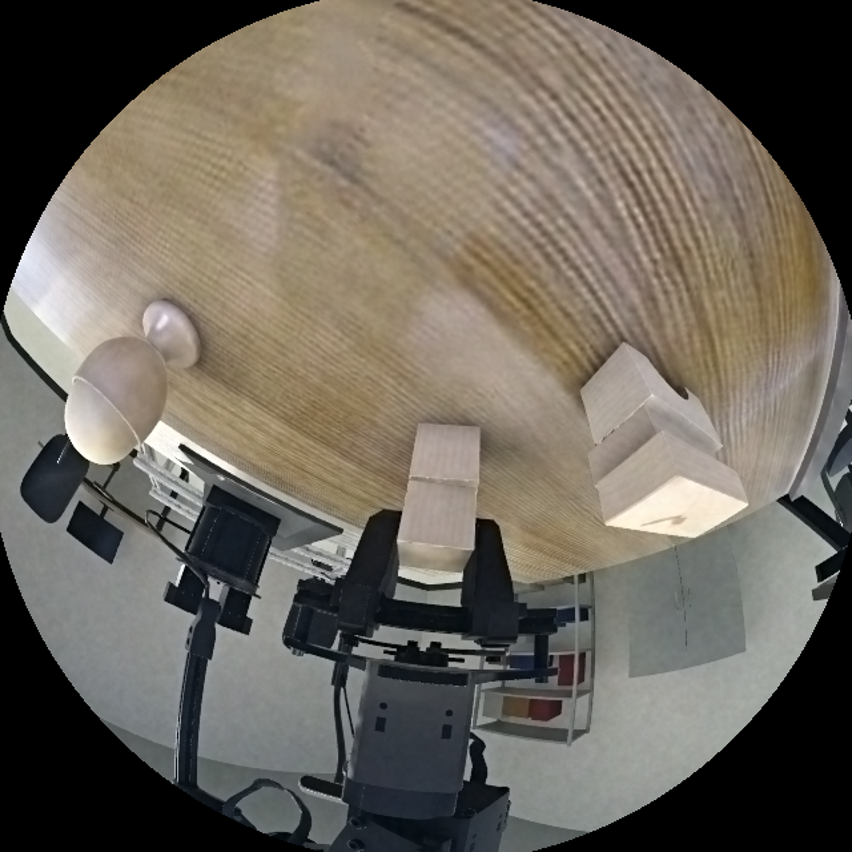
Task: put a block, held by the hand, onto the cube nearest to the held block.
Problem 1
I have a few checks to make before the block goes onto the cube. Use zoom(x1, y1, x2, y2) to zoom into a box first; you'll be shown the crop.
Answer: zoom(350, 460, 500, 610)
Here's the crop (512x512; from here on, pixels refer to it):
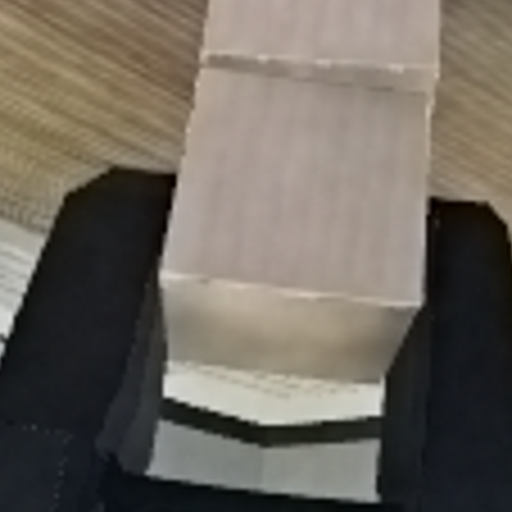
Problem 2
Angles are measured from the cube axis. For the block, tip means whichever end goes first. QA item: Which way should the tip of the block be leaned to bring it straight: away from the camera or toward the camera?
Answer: The tip should be leaned 5° toward the camera.
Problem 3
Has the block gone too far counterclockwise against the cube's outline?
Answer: No
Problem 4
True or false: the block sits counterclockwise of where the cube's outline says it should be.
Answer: False.
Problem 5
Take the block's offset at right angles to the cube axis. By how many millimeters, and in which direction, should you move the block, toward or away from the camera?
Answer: 2 mm toward the camera
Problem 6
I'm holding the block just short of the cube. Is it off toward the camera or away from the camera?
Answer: It's off away from the camera.
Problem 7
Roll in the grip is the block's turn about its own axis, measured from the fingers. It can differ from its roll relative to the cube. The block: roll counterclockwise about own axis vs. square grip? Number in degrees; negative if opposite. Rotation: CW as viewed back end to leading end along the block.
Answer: -1
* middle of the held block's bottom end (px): (305, 136)
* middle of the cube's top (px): (319, 118)
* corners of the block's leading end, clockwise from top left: (200, 61), (430, 90), (393, 198), (198, 174)
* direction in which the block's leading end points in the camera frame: [0.12, -0.70, 0.71]
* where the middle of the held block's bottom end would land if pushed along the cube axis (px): (306, 124)
